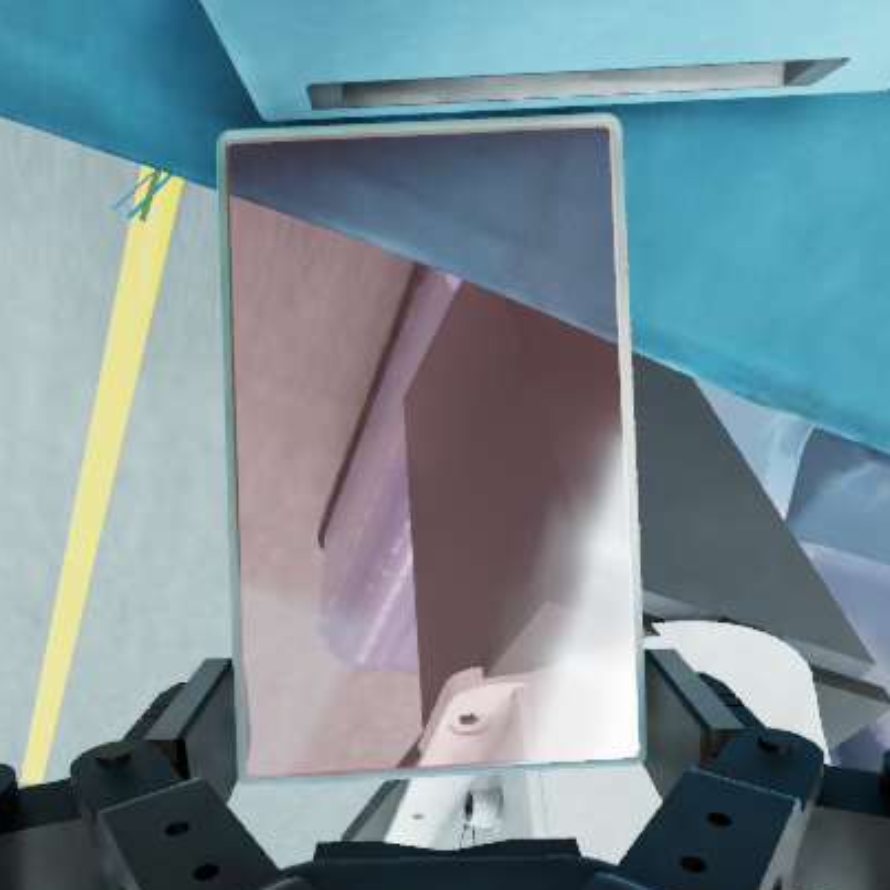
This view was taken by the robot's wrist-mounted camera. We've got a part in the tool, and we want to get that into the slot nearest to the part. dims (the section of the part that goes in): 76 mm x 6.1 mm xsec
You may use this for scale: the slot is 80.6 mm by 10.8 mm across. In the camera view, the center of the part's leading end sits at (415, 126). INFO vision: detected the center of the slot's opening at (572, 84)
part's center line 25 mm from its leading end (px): (421, 261)
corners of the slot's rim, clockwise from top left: (338, 84), (820, 60), (787, 85), (343, 107)
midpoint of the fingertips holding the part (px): (439, 690)
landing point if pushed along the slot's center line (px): (415, 113)
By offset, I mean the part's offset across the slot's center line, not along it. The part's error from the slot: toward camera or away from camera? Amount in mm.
Away from camera, 7 mm.
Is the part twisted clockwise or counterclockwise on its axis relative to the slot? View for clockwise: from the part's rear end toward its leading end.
counterclockwise
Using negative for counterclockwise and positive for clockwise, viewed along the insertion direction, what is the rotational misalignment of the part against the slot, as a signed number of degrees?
-2°
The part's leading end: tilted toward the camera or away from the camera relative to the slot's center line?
away
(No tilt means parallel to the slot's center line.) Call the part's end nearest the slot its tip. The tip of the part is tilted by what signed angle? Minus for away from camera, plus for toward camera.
-11°
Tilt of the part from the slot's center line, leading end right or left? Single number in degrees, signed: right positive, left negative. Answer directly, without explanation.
-1
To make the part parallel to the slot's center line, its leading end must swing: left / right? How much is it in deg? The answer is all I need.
1° right
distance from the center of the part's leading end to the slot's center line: 29 mm
